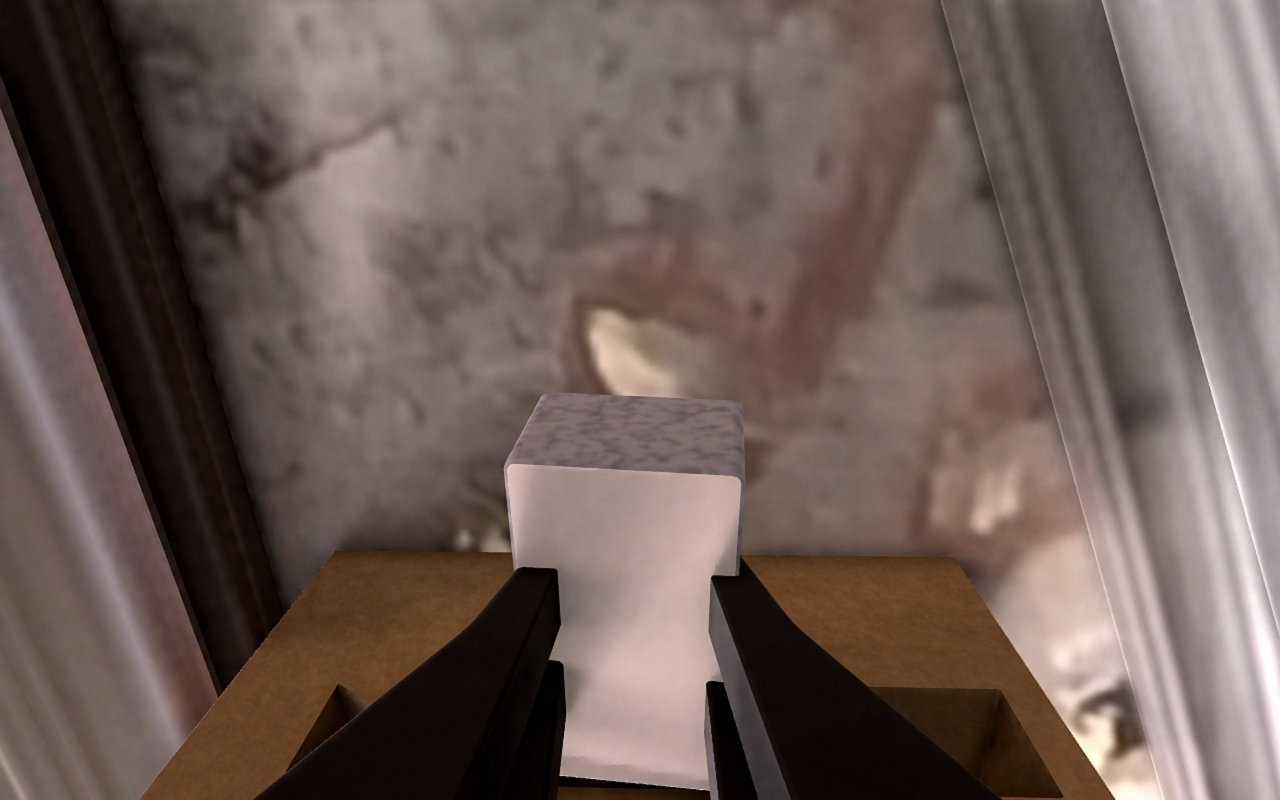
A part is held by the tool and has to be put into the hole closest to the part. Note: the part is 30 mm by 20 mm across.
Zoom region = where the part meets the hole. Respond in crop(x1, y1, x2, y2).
crop(400, 270, 930, 800)
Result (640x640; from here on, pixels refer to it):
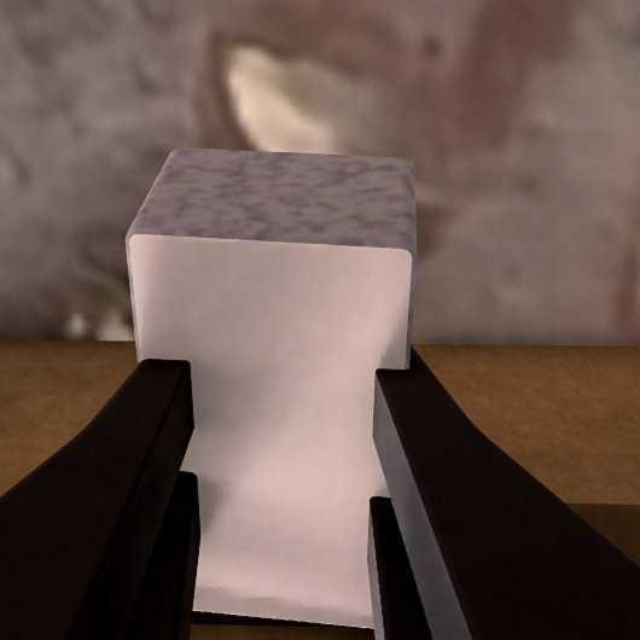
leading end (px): (284, 555)

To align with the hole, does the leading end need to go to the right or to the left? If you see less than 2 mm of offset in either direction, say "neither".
neither

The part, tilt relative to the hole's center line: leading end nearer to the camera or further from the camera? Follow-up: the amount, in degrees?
6 degrees further
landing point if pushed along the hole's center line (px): (284, 585)
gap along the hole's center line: 5.5 mm

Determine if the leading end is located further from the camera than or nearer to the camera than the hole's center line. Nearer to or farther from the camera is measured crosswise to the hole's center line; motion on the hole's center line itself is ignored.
nearer

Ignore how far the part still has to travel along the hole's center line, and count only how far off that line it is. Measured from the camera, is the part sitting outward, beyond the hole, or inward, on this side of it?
Inward

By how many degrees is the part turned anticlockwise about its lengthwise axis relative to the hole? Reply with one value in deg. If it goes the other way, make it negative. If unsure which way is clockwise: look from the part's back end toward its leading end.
-4
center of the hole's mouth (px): (282, 556)
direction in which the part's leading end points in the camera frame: [0.00, 0.90, 0.44]

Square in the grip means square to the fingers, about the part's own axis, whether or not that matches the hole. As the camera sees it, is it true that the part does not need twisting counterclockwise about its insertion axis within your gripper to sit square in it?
No

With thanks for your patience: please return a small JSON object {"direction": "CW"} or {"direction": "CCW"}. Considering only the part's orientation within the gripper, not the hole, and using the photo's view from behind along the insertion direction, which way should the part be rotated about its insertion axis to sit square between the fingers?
{"direction": "CCW"}
